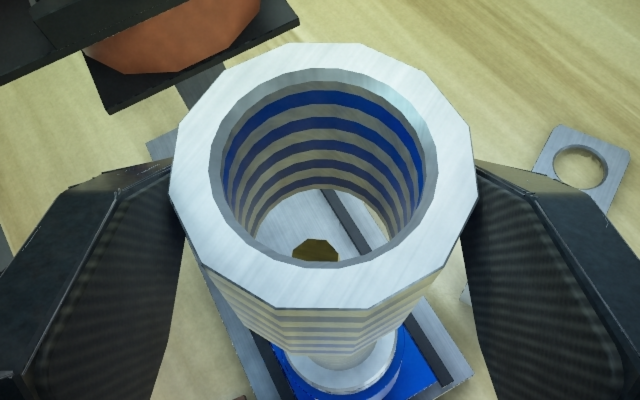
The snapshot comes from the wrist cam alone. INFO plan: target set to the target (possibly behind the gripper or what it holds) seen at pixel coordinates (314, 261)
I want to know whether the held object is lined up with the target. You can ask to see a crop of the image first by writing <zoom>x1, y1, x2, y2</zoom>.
<zoom>180, 100, 480, 400</zoom>
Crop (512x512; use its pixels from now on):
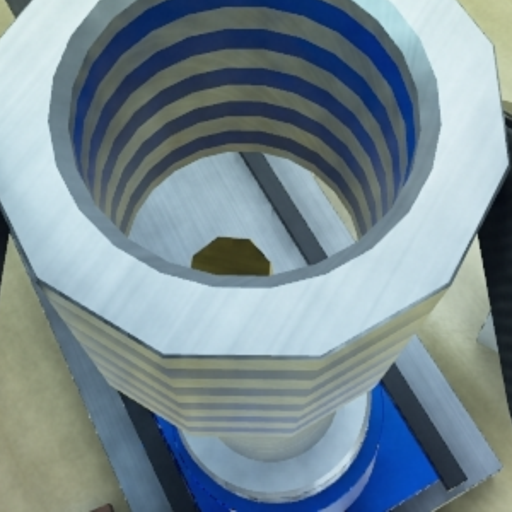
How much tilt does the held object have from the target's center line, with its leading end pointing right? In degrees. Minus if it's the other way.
-5
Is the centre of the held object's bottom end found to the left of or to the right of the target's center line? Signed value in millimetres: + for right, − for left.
+2.4
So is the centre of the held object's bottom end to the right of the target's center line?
Yes
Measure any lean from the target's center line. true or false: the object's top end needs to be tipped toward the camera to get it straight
false
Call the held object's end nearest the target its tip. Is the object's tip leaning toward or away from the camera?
It's leaning away from the camera.
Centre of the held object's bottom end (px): (243, 261)
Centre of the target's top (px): (229, 275)
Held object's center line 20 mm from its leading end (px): (243, 204)
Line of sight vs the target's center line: 21°
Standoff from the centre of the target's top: 4.5 mm
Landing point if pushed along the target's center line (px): (246, 272)
